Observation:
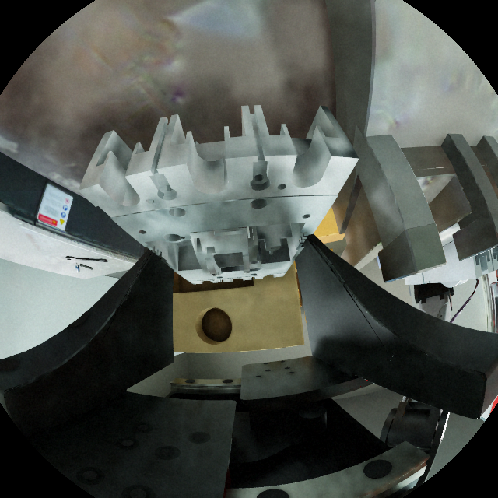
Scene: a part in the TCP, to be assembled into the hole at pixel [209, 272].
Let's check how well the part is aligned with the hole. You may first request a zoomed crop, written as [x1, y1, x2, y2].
[60, 80, 370, 390]
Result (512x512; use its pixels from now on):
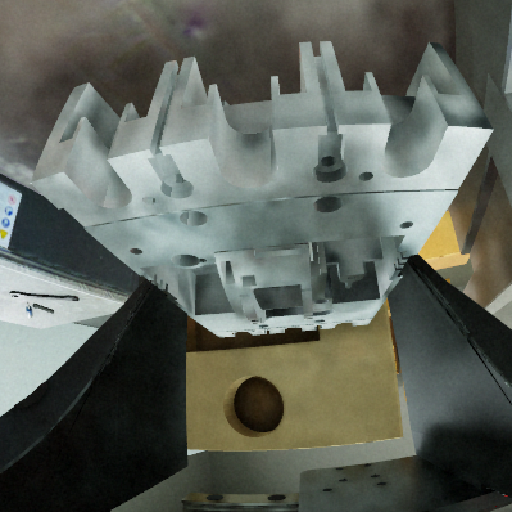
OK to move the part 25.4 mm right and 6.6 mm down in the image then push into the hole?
No. That move goes the wrong way. Swing the part's back end 6° left and 4° down in the image, pivoting on its leading end. Shift the part 25.4 mm left and 6.6 mm down in the image. Then push it straight in.
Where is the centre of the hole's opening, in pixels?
[245, 317]
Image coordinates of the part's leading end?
[290, 302]
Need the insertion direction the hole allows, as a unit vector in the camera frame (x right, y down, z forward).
[0.11, 0.28, 0.95]
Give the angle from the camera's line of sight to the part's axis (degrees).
17
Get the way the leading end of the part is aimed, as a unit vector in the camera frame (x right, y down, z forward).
[0.00, 0.35, 0.94]
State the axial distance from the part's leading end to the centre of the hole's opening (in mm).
5.9
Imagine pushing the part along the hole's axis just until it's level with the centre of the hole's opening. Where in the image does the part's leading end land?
[292, 304]
